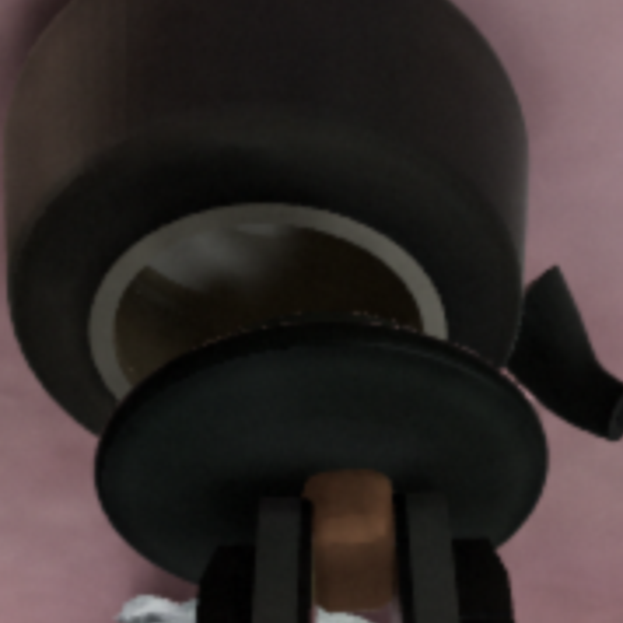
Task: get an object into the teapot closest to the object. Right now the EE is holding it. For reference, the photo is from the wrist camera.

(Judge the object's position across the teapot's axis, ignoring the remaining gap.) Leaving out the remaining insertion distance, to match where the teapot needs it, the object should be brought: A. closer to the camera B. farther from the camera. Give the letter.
B

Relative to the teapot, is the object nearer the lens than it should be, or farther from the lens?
Nearer

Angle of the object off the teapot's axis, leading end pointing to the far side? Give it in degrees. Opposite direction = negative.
-3

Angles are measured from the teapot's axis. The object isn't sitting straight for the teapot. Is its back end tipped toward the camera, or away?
Away

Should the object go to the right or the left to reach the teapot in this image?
The left

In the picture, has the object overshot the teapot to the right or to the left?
It has overshot to the right.

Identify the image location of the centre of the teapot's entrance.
[270, 347]

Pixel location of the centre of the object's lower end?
[322, 414]

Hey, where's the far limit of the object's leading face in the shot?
[320, 501]

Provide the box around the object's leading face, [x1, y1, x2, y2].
[171, 309, 470, 500]

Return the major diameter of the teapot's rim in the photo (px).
311

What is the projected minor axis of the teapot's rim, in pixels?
221

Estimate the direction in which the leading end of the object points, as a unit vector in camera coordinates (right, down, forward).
[-0.07, -0.76, 0.65]

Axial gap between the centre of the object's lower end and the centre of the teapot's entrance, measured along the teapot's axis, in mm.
26.3 mm

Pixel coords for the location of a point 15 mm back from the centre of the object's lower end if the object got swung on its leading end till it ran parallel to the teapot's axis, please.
[324, 499]

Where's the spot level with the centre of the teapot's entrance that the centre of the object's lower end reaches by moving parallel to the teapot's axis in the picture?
[318, 290]

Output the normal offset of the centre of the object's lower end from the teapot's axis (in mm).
14.6

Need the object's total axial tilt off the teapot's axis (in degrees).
3
